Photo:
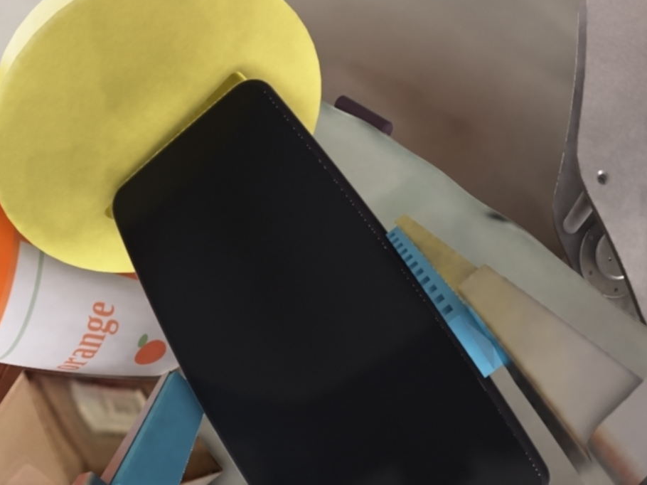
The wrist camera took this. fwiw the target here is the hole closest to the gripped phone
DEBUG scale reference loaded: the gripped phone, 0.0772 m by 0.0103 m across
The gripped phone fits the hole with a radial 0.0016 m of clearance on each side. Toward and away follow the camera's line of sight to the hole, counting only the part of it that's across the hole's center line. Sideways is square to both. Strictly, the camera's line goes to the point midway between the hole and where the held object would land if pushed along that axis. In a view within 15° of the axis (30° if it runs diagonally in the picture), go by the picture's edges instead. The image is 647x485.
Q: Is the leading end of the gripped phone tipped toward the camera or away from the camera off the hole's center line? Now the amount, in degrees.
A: Toward, 14°
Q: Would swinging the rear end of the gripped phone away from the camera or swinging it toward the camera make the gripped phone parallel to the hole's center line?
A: Toward
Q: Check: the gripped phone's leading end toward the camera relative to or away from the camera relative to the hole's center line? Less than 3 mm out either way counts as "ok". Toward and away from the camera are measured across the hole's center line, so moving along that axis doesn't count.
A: Toward
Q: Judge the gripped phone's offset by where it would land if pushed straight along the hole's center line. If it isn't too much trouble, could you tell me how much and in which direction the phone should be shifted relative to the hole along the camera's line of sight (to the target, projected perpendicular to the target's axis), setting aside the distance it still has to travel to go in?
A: 8.9 mm away from the camera
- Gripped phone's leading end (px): (180, 140)
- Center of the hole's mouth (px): (175, 152)
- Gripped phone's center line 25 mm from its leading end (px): (209, 192)
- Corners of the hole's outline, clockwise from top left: (236, 68), (254, 87), (125, 224), (101, 214)
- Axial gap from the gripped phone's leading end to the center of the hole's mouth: 6.0 mm
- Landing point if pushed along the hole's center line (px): (174, 131)
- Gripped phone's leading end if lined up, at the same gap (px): (181, 160)
